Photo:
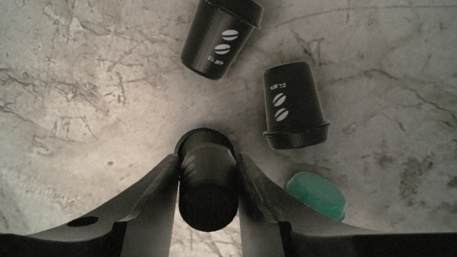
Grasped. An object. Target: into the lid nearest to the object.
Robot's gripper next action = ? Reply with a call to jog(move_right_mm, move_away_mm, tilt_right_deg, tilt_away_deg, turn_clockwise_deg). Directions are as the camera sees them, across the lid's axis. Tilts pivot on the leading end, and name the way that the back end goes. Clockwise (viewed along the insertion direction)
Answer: jog(-4.1, -0.6, -6, -3, 0)
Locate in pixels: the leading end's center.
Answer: (209, 167)
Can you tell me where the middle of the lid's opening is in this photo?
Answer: (204, 158)
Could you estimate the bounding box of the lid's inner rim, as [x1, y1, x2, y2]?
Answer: [177, 131, 232, 184]
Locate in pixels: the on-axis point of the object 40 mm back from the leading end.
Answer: (208, 207)
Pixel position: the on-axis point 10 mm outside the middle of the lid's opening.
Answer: (202, 164)
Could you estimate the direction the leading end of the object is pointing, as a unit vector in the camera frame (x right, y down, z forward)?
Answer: [-0.05, -0.30, 0.95]
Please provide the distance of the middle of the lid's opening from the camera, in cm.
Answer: 17.4 cm
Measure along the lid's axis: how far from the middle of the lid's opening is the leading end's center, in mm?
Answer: 10.3 mm
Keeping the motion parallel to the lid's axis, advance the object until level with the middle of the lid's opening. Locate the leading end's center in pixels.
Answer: (211, 161)
